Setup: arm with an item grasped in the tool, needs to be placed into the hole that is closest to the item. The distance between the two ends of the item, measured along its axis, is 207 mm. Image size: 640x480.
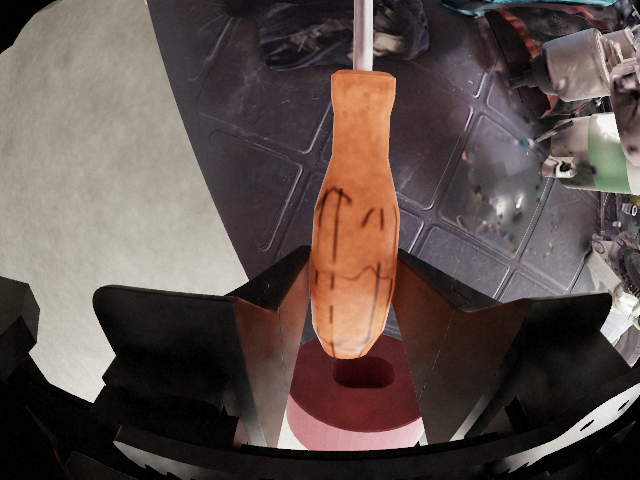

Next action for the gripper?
Swing the item's rear end 9.8 degrees away from the viewer, pivoting on its leading end. Move the item 9.7 mm to the right and 9.1 mm away from the viewer. Then push it straight in.

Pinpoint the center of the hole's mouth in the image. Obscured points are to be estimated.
(363, 371)

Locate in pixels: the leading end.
(345, 350)

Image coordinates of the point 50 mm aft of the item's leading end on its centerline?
(354, 250)

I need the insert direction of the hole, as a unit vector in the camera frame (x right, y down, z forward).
[-0.04, 0.97, 0.26]

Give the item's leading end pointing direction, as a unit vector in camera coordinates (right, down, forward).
[-0.01, 0.91, 0.42]

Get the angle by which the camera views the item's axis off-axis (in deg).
43.8 degrees

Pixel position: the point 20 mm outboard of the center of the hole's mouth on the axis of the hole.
(368, 339)

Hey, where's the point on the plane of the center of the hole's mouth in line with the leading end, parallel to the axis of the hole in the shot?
(342, 381)
